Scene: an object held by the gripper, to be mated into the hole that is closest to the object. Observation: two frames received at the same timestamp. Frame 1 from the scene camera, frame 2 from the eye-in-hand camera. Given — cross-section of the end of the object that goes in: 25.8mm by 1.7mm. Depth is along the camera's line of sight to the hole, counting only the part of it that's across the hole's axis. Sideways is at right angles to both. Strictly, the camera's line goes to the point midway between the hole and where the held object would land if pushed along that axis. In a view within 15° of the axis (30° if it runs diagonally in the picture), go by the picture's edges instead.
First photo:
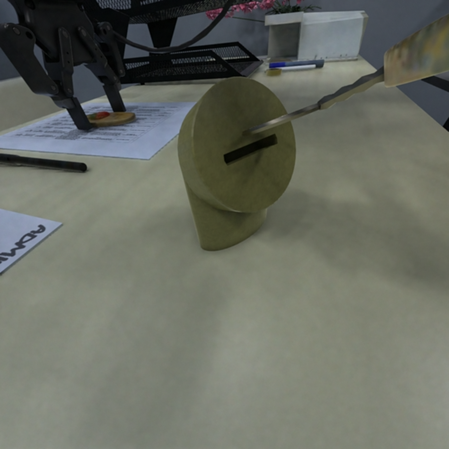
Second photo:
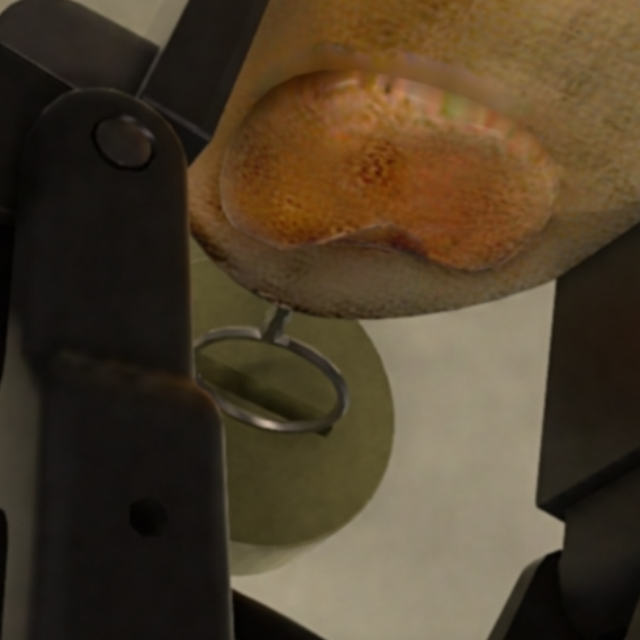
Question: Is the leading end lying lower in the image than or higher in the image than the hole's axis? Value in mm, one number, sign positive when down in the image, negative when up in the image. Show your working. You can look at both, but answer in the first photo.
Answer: Leading end at [255, 129], hole at [252, 148]
Gap along the axis ≈ 1.6 mm
Pushed straight in, it lands at [252, 130]
Its miss has a component of 17.1 px up in the image
Scale that way ≈ 2.71 px/mm
Offset = 17.1 / 2.71 = 6.3 mm
Final answer: -6.3
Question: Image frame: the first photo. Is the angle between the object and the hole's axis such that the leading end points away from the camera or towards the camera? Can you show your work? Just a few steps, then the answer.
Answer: If it were straight, the object would be seen about 42° from end-on
It's seen about 39° from end-on
Its rear end leans 42 - 39 = 3° towards the camera, so its leading end points away from the camera
Final answer: Away
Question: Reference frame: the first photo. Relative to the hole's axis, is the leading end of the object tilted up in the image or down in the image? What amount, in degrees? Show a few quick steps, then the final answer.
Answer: Leading end at [255, 129]
30 mm back along its center line: [329, 102]
If it were straight, that would be at [330, 93]
The difference has a component of 7.9 px down in the image
At about 4.38 px/mm, that's 7.9 / 4.38 = 1.8 mm
Its rear end leans asin(1.8 / 30) = 3° that way, so its leading end points up in the image
Final answer: 3° up
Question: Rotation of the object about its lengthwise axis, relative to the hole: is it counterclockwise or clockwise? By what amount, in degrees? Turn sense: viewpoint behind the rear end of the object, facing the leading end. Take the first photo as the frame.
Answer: 0°
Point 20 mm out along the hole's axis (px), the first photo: [293, 134]
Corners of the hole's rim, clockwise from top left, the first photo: [222, 155], [275, 133], [278, 143], [226, 166]
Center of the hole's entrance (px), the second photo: [256, 392]
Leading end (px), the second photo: [233, 415]
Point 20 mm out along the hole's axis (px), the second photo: [302, 343]
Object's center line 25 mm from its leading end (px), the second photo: [299, 347]
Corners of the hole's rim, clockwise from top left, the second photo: [183, 344], [336, 417], [329, 439], [174, 366]
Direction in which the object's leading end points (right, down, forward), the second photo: [-0.42, 0.54, 0.73]
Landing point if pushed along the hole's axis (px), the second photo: [230, 419]
